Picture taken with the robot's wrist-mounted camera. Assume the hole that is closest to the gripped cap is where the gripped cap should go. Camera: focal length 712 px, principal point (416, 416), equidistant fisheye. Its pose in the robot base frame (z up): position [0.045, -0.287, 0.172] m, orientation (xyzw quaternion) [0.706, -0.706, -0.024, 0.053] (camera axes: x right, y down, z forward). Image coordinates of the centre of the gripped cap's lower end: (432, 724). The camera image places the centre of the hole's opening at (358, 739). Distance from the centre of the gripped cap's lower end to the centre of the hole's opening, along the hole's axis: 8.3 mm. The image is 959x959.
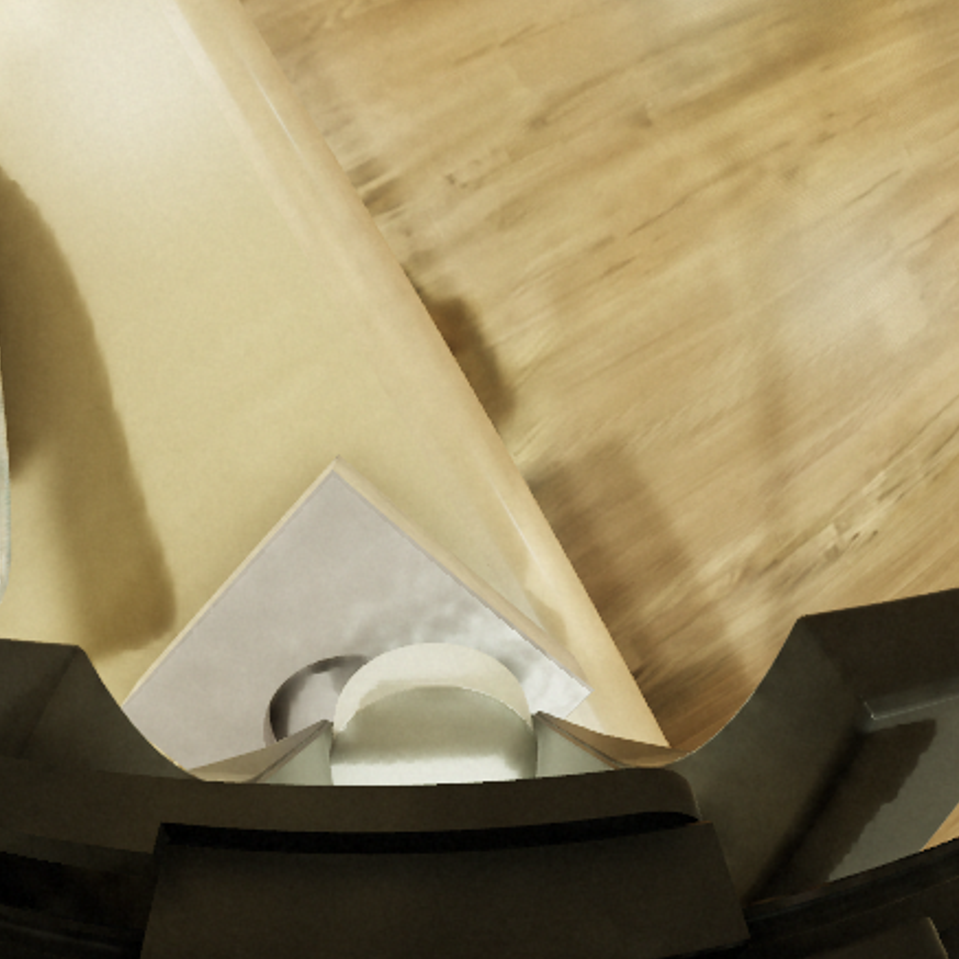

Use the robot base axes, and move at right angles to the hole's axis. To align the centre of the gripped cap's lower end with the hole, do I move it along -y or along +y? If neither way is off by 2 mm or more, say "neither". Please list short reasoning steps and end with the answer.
Move right ≈ -17.3 mm, along [0.01, -1.00, 0.00]
Move farther from the camera ≈ 8.9 mm, along [-1.00, -0.01, 0.00]
y: -17.3 × -1.0 + 8.9 × -0.01 = 17.2 mm
Final answer: +y
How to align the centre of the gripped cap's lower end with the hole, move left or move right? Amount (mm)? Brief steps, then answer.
Leading end at (432, 724), hole at (358, 739)
Gap along the axis ≈ 8.3 mm
Pushed straight in, it lands at (430, 707)
Its miss has a component of 72.5 px right
Scale that way ≈ 4.18 px/mm
Offset = 72.5 / 4.18 = 17.3 mm
Final answer: left, 17.3 mm
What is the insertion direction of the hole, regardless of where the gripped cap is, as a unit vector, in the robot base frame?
[0.00, 0.00, -1.00]
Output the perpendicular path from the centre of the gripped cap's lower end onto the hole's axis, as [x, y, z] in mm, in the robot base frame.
[-9.1, 17.2, 0.0]
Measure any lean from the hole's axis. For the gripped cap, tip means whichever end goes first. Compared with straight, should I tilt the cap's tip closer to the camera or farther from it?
Farther from the camera.
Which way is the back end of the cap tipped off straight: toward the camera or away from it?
The back end is tipped away from the camera.
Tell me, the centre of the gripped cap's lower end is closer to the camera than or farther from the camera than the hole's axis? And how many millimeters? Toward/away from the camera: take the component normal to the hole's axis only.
closer, 8.9 mm
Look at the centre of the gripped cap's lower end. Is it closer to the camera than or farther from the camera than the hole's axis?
closer
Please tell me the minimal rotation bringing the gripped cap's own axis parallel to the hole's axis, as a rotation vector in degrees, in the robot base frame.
[2, 5, 0]
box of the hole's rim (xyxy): [263, 655, 454, 812]
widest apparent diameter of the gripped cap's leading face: 194 px
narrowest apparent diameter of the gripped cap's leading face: 152 px
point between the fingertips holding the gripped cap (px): (429, 732)
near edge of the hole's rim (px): (354, 654)
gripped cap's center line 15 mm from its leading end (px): (434, 765)
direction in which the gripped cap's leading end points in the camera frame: [-0.01, -0.20, 0.98]
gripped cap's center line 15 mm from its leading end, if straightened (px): (436, 760)
